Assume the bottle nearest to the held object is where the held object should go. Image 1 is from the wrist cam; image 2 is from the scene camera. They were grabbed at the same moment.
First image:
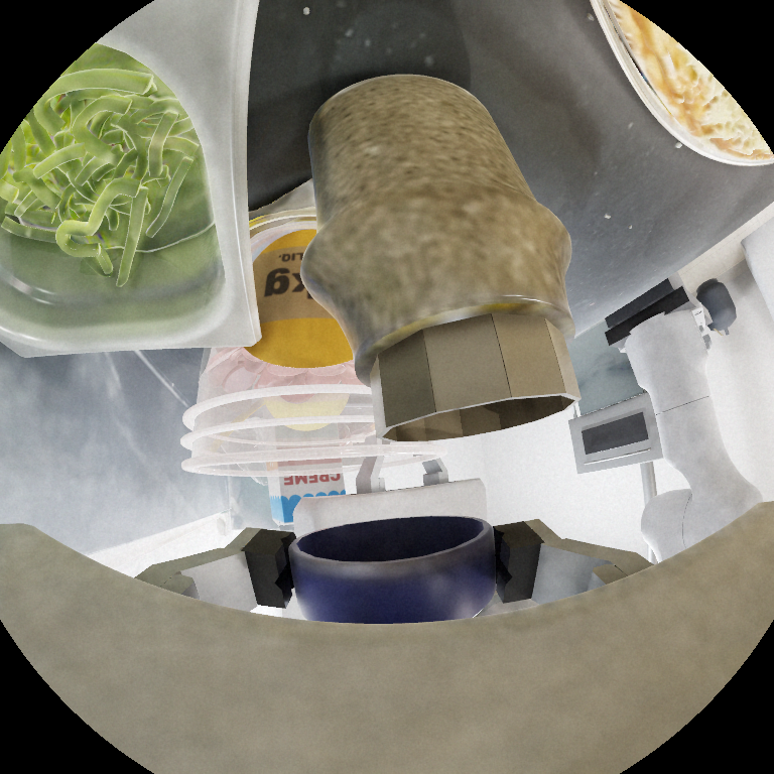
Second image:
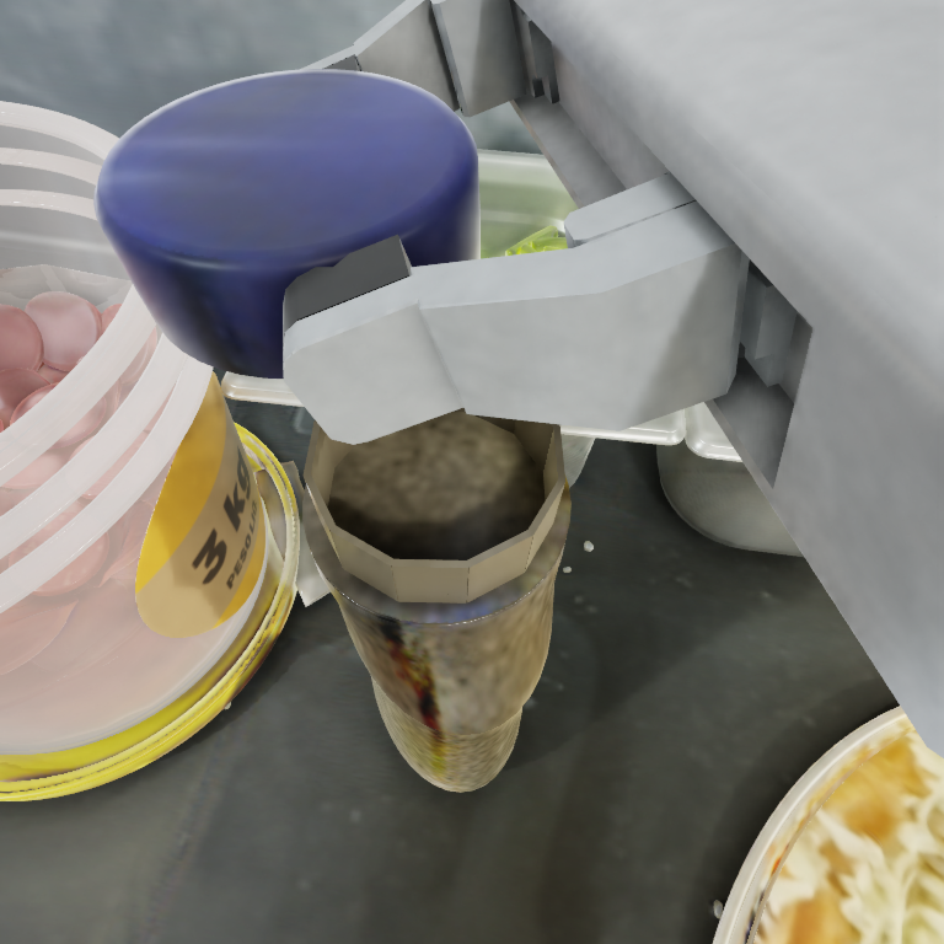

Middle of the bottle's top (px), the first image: (479, 424)
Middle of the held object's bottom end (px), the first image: (390, 534)
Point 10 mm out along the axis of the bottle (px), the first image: (486, 464)
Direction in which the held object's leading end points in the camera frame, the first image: [-0.10, -0.96, 0.25]
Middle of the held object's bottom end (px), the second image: (319, 263)
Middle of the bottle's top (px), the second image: (436, 450)
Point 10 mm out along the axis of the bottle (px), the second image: (434, 417)
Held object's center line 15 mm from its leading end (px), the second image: (296, 180)
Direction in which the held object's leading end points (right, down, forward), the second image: [0.02, 0.56, 0.83]
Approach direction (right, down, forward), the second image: [-0.03, 0.56, 0.83]
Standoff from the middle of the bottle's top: 26.1 mm
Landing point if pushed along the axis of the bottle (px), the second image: (342, 368)
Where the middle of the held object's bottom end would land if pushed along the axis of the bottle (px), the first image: (380, 444)

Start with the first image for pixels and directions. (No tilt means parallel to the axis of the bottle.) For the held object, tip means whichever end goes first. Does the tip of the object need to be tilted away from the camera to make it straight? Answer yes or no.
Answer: yes

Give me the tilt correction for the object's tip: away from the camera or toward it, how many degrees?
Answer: Away from the camera, 2°

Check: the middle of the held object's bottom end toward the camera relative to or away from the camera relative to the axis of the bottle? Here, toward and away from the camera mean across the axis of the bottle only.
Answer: Away

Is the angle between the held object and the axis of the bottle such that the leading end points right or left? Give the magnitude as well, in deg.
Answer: 1° right

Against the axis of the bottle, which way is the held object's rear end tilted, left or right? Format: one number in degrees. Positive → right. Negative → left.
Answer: -1

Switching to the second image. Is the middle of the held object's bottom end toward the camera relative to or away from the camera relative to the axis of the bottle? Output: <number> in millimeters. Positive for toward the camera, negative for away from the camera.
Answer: -24.9

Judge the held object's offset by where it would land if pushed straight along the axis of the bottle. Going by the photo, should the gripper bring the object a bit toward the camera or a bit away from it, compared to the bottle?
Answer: A bit toward the camera, 24.9 mm.
